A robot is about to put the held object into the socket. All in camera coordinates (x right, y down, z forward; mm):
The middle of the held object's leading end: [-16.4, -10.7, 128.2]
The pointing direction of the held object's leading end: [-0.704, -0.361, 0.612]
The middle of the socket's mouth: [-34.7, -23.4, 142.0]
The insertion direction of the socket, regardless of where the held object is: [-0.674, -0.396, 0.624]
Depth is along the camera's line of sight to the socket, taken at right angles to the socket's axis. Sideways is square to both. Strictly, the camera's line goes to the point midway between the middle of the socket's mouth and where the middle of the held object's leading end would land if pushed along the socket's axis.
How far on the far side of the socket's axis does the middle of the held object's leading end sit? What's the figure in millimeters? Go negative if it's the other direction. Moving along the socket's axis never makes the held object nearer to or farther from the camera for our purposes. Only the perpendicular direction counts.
3.0

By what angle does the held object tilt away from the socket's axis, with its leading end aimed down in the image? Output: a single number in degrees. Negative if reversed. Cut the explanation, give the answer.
3

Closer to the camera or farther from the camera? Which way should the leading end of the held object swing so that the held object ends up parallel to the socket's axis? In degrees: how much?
1 deg farther

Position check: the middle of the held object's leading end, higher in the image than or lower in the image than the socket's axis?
lower
